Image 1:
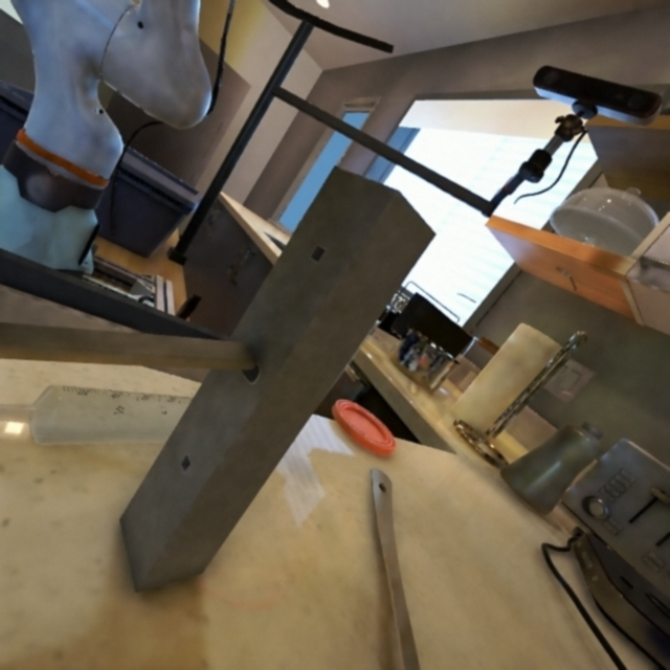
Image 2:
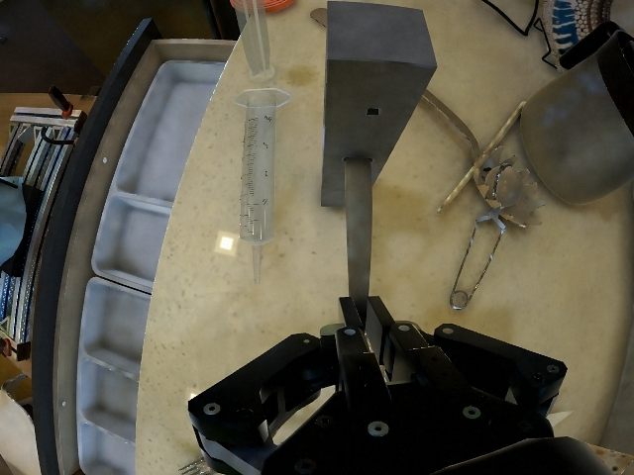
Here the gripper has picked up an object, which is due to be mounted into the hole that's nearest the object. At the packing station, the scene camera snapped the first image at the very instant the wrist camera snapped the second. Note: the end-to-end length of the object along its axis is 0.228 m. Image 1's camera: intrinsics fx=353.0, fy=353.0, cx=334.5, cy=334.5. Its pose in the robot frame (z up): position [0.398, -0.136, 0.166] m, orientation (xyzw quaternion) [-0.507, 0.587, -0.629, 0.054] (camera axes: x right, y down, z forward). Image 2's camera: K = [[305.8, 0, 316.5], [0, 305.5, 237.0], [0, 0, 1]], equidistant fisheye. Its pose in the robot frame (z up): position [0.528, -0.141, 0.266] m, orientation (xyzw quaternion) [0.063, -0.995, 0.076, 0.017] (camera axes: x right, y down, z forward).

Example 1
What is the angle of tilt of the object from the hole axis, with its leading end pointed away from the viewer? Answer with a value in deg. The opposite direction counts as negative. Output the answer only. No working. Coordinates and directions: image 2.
-9
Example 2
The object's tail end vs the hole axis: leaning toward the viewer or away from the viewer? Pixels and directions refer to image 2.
away
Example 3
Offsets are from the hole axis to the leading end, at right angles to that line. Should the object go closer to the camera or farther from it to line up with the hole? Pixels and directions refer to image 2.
Farther
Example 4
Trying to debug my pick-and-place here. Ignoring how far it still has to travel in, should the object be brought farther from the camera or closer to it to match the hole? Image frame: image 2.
Farther
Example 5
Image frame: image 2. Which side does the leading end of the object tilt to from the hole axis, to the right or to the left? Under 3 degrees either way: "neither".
neither
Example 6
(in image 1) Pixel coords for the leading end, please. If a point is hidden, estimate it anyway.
[251, 356]
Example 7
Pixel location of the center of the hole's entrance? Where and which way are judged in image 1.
[247, 365]
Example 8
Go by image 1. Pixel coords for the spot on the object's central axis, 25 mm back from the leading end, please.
[189, 352]
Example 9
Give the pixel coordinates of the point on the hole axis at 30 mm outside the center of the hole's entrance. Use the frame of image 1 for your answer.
[175, 349]
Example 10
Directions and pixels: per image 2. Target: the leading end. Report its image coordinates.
[357, 157]
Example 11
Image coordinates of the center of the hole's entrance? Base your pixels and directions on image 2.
[358, 160]
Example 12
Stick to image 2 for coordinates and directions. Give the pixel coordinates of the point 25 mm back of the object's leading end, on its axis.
[358, 202]
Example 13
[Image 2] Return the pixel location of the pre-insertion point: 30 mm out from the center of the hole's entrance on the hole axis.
[359, 211]
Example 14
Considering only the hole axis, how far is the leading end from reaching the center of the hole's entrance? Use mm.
0.2 mm
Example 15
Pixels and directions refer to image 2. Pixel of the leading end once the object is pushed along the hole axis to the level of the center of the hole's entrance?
[357, 157]
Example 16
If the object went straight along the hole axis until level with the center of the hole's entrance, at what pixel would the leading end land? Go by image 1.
[251, 356]
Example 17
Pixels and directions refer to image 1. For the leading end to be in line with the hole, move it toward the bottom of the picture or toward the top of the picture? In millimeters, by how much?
down, 3.8 mm
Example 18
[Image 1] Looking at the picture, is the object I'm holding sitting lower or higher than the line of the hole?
higher
